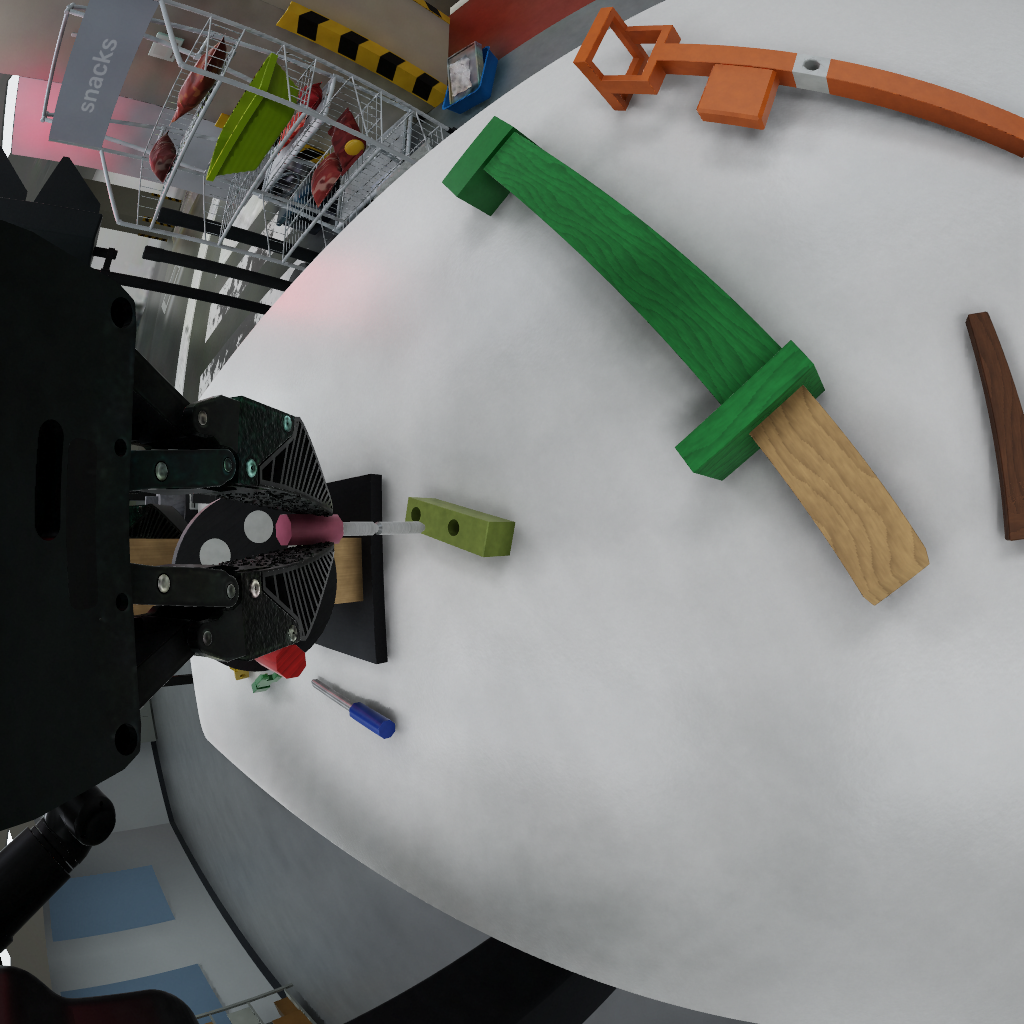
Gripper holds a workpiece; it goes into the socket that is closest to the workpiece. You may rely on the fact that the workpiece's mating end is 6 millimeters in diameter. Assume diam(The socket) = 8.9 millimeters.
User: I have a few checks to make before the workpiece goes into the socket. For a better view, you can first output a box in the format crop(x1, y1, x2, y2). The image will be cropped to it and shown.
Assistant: crop(350, 460, 480, 590)
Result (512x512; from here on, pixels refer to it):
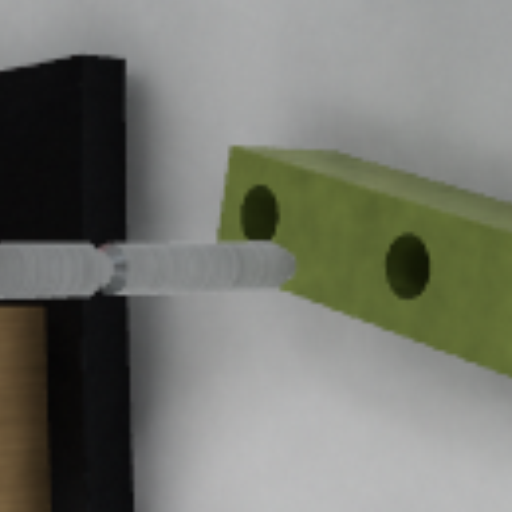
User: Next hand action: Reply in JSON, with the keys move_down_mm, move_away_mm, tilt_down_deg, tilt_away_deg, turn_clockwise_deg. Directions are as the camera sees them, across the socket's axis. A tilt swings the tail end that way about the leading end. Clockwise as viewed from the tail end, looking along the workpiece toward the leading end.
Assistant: {"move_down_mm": 0.1, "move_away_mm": -0.1, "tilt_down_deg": -1, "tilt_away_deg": 9, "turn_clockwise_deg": 0}
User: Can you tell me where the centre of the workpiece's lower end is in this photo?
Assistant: (288, 265)
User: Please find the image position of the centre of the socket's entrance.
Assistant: (407, 266)
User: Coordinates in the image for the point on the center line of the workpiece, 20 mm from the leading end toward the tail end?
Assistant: (175, 268)
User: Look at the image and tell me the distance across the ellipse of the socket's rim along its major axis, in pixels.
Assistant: 66
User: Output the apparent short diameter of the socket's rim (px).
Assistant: 44
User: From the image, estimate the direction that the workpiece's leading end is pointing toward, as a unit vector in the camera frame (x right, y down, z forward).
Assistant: [0.53, 0.01, 0.85]
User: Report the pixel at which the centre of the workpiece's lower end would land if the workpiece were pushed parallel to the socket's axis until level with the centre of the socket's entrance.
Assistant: (406, 265)
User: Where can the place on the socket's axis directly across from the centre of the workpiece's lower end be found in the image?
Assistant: (288, 266)
